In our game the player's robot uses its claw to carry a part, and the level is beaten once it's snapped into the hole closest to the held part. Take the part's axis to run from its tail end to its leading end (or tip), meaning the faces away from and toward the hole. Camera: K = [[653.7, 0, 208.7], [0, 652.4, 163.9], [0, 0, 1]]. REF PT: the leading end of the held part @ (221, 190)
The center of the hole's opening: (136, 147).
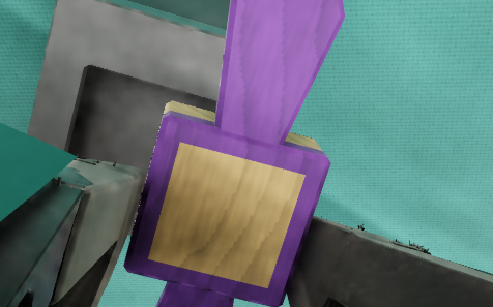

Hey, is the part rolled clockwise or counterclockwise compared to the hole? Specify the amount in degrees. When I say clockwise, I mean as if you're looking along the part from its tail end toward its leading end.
Counterclockwise, 1 degree
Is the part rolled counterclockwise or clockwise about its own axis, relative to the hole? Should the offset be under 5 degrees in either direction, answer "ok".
ok
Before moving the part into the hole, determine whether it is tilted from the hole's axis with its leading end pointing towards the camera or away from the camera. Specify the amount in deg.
Away, 3 degrees
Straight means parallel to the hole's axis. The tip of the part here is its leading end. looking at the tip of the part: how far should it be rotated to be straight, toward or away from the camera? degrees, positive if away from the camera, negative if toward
-3°
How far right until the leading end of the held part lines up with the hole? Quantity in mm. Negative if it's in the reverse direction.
-20.6
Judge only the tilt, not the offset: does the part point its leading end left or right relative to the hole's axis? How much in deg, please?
0 degrees
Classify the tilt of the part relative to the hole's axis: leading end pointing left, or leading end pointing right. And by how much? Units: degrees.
0 degrees
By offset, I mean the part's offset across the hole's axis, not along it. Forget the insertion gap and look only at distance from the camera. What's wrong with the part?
Too close to the camera.
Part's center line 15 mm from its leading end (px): (225, 216)
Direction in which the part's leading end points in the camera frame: [-0.02, -0.28, 0.96]
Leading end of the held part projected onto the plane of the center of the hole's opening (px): (217, 141)
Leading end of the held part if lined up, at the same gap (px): (120, 198)
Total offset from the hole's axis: 21.0 mm
